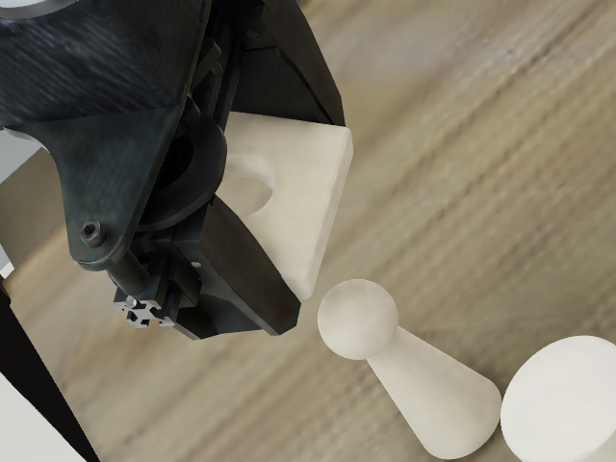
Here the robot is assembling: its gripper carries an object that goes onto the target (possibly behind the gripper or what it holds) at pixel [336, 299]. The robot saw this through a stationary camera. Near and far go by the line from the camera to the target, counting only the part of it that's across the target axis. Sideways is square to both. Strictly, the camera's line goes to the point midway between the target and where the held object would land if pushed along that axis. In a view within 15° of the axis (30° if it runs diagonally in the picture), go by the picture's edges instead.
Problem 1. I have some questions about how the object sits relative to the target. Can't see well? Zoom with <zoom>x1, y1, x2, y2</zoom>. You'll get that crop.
<zoom>30, 50, 390, 410</zoom>
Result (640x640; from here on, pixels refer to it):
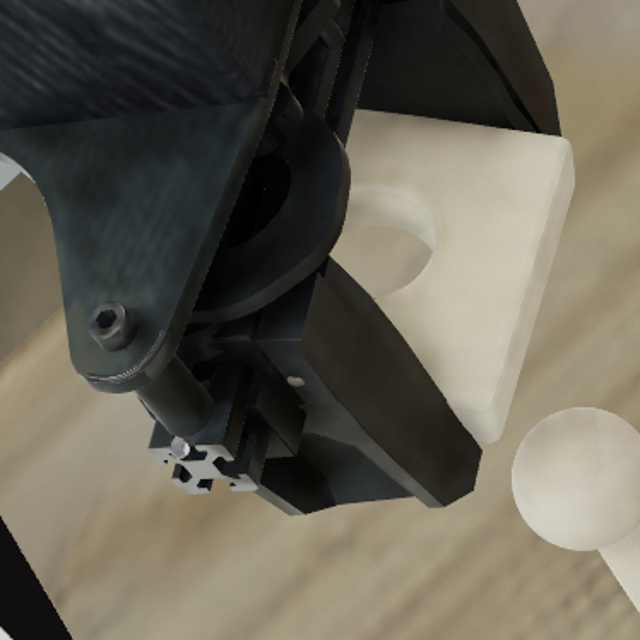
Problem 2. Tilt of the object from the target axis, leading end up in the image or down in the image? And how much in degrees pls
Down, 19 deg
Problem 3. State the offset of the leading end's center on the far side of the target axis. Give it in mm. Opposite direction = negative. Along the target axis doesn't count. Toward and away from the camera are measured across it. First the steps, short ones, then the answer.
Leading end at (373, 285), target at (545, 443)
Gap along the axis ≈ 36.3 mm
Pushed straight on, it lands at (521, 426)
Its miss has a component of 29.3 px farther from the camera
Scale that way ≈ 4.83 px/mm
Offset = 29.3 / 4.83 = 6.1 mm
So: 6.1
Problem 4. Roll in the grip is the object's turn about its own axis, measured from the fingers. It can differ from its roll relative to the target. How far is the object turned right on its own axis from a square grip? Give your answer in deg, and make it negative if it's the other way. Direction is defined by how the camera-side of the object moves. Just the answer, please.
-3
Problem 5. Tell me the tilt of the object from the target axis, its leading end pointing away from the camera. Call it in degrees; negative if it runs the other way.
22
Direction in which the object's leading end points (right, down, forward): [0.08, 0.55, 0.83]
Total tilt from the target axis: 29 deg
